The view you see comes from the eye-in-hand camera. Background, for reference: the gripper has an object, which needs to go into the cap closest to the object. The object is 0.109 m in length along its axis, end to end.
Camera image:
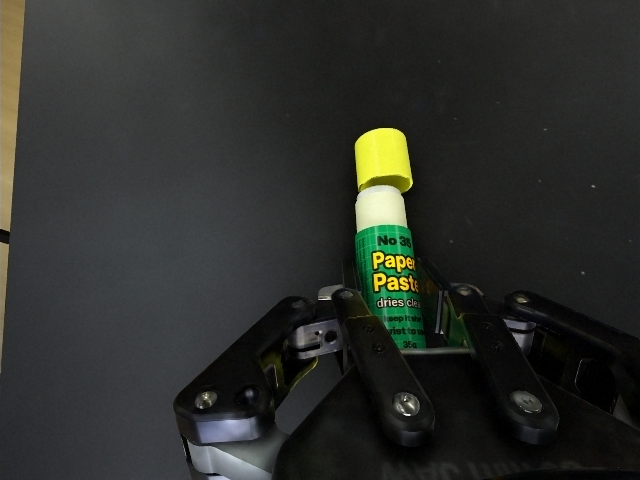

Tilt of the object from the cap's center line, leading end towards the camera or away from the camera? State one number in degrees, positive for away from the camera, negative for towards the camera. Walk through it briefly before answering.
If it were straight, the object would be seen about 65° from end-on
It's seen about 61° from end-on
Its rear end leans 65 - 61 = 4° towards the camera, so its leading end points away from the camera
Final answer: 4
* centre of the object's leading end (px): [378, 195]
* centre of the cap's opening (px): [385, 187]
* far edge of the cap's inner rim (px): [385, 197]
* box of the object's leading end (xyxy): [356, 184, 400, 206]
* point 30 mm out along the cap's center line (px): [390, 237]
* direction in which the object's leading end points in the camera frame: [-0.02, -0.93, 0.37]
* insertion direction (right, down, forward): [-0.04, -0.95, 0.30]
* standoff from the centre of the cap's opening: 3.9 mm
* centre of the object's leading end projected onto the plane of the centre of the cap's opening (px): [377, 189]
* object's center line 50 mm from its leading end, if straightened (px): [388, 283]
